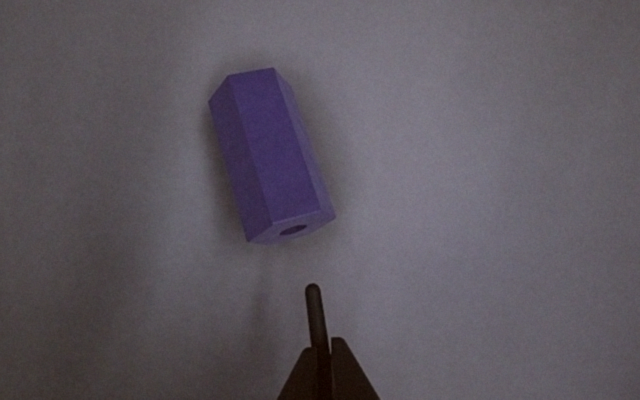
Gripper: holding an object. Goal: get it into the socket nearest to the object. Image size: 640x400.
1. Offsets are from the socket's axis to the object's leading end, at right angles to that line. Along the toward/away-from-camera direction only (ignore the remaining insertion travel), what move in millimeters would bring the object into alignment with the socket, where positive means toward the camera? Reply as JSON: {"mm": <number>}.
{"mm": -7.6}
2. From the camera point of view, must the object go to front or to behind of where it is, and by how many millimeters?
To behind, 7.6 mm
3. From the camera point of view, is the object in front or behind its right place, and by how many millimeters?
In front, 7.6 mm
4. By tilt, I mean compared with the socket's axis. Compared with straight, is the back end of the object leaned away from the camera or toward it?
Away from the camera
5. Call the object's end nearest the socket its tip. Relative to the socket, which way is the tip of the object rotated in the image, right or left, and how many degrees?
Right, 9 degrees
